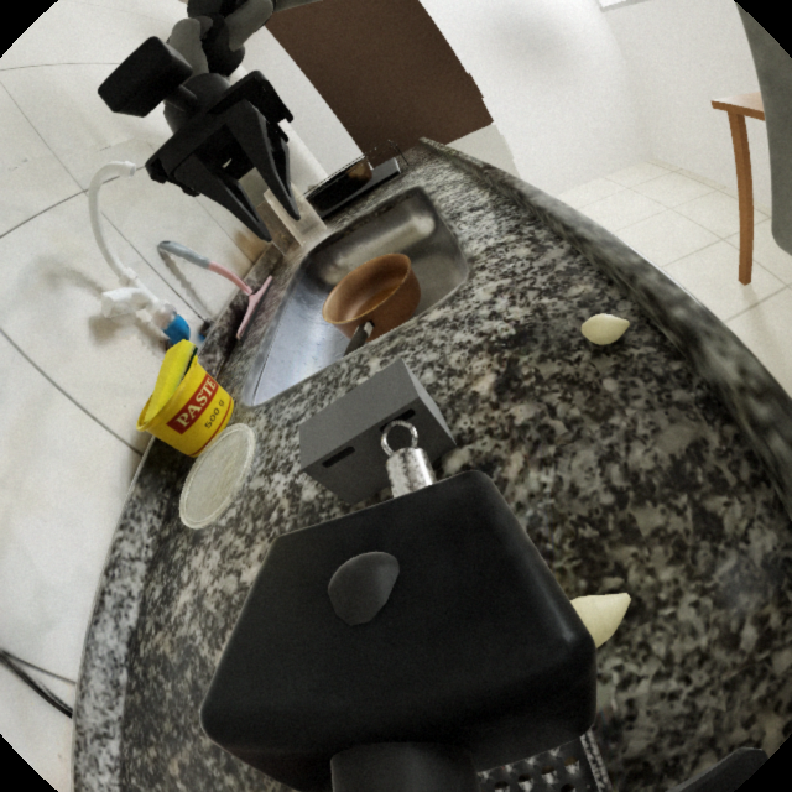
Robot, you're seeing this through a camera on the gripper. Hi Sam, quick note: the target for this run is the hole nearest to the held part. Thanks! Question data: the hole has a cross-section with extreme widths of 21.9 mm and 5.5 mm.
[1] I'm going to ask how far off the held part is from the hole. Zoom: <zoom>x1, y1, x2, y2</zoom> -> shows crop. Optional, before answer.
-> <zoom>310, 370, 450, 510</zoom>
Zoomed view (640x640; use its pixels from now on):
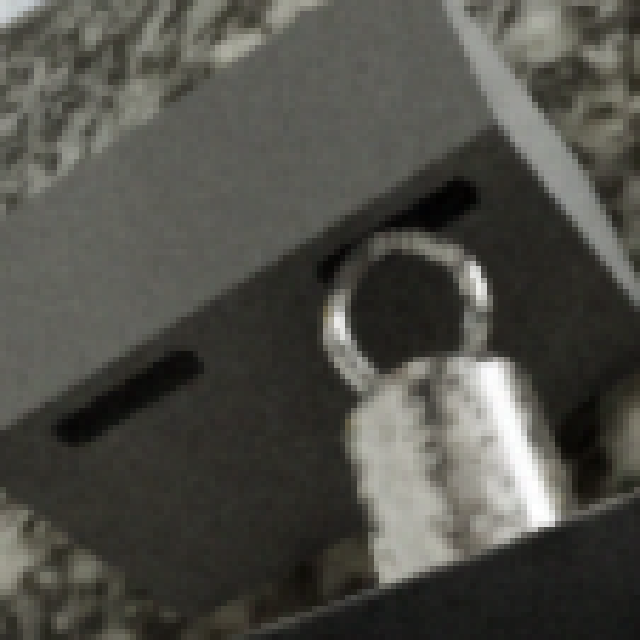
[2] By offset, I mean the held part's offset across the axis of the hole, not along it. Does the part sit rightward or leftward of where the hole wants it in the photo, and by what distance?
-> Leftward, 1.8 mm
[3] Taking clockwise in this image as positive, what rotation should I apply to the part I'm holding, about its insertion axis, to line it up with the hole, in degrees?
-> -13°
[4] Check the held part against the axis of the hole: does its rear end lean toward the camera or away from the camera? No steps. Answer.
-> away
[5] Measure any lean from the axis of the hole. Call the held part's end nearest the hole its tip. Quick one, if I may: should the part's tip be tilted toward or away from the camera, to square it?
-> Away
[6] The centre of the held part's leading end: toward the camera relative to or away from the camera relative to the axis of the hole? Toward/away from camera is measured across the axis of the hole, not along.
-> toward
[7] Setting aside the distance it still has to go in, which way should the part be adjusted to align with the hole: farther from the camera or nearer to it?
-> Farther
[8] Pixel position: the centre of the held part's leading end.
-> (380, 234)
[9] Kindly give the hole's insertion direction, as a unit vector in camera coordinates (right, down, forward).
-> [-0.22, -0.59, 0.77]
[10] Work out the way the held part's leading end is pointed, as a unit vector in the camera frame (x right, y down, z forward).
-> [-0.23, -0.67, 0.71]
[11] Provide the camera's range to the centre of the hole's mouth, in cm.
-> 19.2 cm
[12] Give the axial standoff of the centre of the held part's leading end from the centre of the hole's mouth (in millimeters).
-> 1.5
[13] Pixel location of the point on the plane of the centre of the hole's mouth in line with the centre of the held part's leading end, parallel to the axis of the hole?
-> (377, 225)
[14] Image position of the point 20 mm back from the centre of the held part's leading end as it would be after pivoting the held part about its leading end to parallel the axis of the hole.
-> (420, 355)
